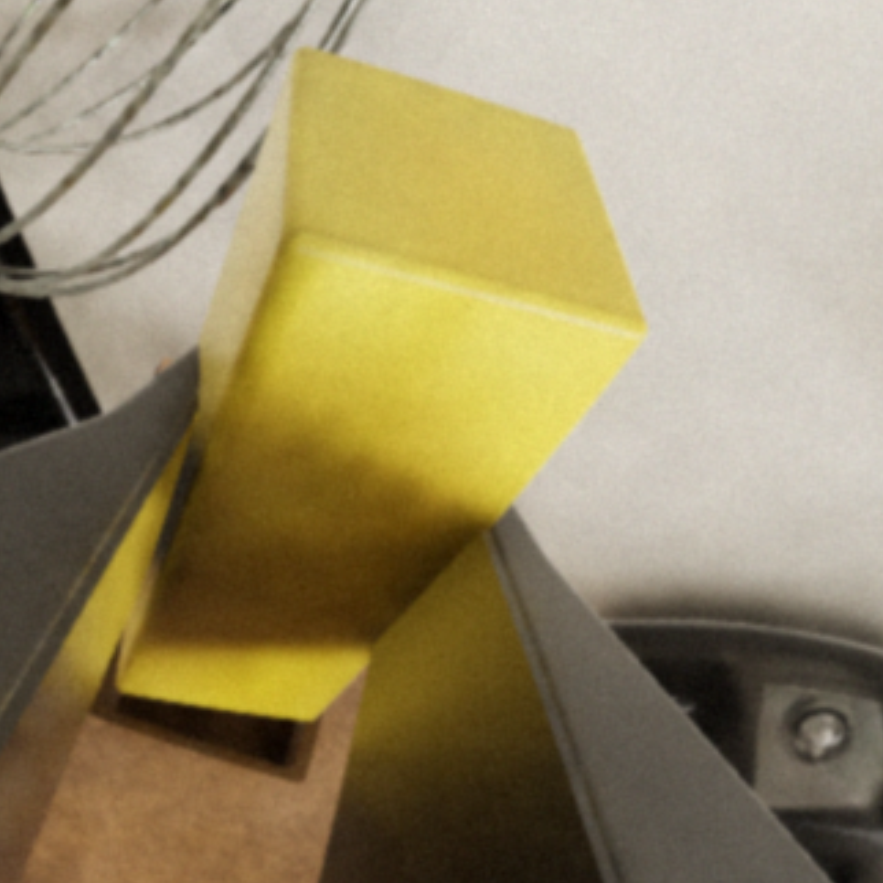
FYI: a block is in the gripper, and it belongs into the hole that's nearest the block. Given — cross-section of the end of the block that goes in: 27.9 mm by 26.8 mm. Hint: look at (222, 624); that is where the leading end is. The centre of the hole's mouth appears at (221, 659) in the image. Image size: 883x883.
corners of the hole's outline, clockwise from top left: (160, 560), (334, 616), (293, 769), (95, 703)
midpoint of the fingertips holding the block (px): (328, 432)
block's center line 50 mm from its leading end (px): (336, 418)
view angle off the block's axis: 28°
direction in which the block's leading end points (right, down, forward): [-0.28, 0.68, 0.67]
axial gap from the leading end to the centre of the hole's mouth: 18.7 mm
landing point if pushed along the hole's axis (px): (207, 686)
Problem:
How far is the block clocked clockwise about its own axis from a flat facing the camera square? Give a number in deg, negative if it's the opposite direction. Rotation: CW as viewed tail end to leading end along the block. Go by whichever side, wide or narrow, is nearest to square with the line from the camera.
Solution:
-22
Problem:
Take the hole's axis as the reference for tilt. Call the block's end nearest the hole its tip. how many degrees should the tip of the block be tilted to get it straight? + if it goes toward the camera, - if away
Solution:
+7°
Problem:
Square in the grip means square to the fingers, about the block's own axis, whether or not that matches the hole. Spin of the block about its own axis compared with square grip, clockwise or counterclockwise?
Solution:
counterclockwise
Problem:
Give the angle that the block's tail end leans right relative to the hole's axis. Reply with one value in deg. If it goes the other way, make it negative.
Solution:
7
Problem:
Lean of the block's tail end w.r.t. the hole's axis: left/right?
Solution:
right
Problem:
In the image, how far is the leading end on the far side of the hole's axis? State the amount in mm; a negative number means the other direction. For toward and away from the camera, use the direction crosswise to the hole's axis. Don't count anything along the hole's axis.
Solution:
-5.6
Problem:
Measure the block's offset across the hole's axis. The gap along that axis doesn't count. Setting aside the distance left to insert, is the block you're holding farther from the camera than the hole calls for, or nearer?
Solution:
Nearer
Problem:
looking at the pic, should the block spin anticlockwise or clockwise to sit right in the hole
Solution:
clockwise
